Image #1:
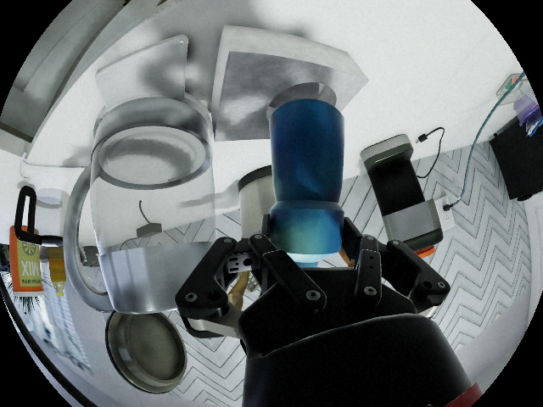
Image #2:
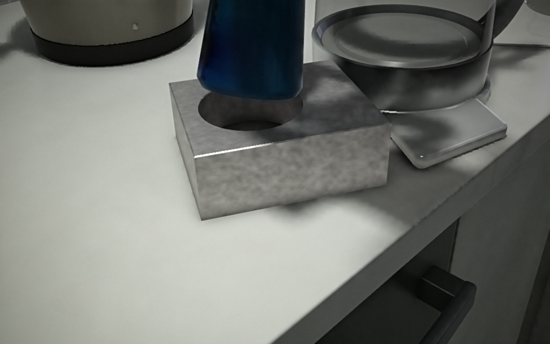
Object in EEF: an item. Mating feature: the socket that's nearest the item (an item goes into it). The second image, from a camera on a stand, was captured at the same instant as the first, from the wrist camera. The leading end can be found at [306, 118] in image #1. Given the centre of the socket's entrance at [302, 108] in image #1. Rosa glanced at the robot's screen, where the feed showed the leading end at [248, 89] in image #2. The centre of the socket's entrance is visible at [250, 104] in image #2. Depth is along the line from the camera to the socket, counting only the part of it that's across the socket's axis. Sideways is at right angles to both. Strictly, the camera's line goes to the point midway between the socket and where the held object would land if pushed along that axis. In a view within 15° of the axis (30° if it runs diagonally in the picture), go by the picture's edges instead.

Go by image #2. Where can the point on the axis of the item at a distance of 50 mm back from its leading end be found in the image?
[256, 14]
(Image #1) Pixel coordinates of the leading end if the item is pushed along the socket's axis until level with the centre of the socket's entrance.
[303, 109]
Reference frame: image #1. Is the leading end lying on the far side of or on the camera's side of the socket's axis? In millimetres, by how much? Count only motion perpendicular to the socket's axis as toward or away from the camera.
Far side, 1 mm
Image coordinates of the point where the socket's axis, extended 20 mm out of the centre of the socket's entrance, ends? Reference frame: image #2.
[249, 78]
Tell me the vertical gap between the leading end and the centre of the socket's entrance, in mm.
12 mm
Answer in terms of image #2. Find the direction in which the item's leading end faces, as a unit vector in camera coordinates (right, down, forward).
[-0.12, 0.94, 0.31]
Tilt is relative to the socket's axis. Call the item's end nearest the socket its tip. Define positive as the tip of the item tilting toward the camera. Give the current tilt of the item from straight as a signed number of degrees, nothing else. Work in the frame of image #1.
2
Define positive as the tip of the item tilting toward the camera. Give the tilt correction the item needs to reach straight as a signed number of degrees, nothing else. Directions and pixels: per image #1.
-2
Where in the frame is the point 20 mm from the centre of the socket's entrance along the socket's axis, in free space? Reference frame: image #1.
[309, 124]
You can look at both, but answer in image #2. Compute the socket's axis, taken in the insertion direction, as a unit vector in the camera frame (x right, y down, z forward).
[0.03, 0.83, 0.56]
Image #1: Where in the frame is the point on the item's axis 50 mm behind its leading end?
[307, 166]
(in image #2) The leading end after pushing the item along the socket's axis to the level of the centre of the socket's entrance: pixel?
[249, 104]
